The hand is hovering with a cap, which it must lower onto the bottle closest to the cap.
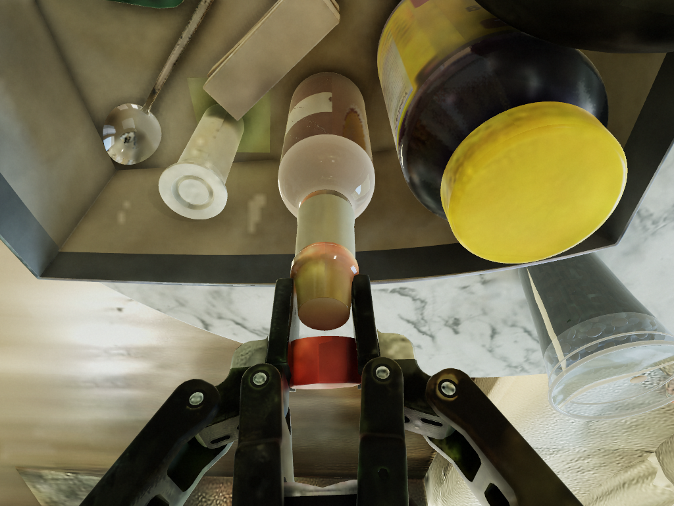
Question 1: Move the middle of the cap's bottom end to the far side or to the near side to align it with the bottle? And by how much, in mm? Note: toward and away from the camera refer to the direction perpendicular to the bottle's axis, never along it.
6.7 mm to the near side
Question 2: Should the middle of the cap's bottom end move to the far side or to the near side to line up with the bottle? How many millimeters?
6.7 mm to the near side
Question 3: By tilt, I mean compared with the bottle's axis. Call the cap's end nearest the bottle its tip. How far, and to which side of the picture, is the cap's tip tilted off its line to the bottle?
3° to the left
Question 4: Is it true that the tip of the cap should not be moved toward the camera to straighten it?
Yes
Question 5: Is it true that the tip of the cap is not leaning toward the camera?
No
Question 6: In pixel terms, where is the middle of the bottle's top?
[324, 314]
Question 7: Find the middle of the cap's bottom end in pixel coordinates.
[323, 342]
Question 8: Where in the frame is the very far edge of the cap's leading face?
[323, 347]
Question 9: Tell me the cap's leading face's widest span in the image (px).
68
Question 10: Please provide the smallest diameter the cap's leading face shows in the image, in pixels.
12
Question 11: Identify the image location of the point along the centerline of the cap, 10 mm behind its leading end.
[324, 371]
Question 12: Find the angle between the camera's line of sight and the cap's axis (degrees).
80
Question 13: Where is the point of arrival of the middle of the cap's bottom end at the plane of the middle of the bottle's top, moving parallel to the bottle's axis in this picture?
[324, 326]
